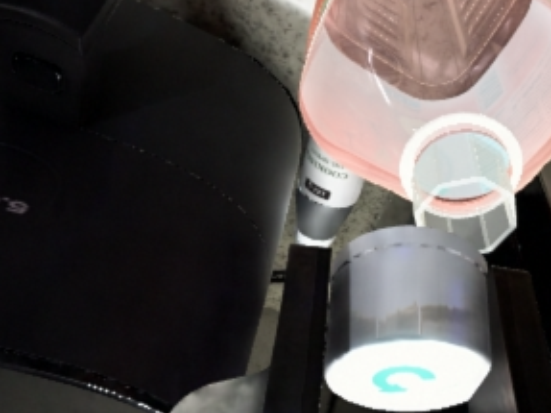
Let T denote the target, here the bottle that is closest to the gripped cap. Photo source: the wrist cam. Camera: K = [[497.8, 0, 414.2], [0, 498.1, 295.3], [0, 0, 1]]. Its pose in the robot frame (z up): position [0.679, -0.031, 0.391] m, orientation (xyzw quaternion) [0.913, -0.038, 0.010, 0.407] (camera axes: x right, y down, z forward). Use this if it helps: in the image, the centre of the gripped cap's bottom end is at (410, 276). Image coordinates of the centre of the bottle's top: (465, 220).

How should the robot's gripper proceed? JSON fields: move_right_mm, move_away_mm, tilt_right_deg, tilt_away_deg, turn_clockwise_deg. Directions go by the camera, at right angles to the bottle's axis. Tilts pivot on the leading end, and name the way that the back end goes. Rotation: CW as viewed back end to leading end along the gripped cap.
{"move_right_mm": 13.4, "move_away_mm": 6.3, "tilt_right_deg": 3, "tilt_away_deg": -7, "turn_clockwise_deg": 0}
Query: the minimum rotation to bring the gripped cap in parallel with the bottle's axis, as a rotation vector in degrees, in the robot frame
[-7, 3, 0]
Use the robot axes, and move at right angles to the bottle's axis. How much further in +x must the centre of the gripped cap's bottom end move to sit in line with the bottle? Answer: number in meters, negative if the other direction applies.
0.0138
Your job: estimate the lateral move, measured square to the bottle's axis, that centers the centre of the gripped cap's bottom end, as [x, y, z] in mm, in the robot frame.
[13.8, -5.4, 0.0]
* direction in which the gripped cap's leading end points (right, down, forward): [-0.01, -0.83, 0.56]
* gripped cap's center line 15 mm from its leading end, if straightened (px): (413, 335)
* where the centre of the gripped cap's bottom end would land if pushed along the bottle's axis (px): (406, 206)
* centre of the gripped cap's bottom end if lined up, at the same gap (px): (478, 288)
